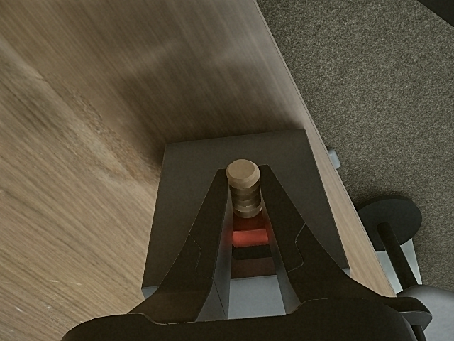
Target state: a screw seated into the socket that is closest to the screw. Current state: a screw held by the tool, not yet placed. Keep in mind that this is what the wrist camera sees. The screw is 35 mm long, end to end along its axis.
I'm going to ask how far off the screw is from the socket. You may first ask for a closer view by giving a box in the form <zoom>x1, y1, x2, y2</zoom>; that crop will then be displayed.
<zoom>170, 130, 330, 290</zoom>
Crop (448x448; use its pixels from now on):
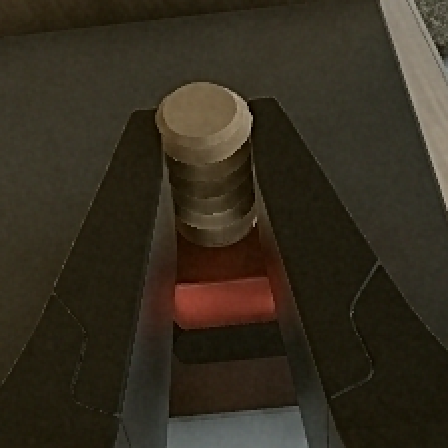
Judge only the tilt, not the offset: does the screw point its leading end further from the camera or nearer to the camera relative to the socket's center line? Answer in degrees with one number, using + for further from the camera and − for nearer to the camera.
10.5
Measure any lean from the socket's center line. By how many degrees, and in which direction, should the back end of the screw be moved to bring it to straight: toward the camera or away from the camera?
10.5°, away from the camera
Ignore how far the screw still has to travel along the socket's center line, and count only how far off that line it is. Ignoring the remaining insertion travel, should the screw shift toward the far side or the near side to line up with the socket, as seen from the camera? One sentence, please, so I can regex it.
It should shift toward the near side.
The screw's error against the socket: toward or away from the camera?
Away
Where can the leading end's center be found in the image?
(222,258)
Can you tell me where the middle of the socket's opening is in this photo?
(230,290)
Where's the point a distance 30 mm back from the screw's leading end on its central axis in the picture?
(205,132)
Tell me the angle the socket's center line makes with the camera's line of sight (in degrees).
42.8°
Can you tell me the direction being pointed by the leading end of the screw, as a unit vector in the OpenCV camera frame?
[0.12, 0.65, 0.75]
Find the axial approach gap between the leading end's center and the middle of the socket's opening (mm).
5 mm
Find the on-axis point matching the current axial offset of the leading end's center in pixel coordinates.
(228,269)
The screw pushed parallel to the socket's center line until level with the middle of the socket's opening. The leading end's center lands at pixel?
(225,279)
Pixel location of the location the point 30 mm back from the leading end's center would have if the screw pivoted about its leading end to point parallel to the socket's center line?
(203,104)
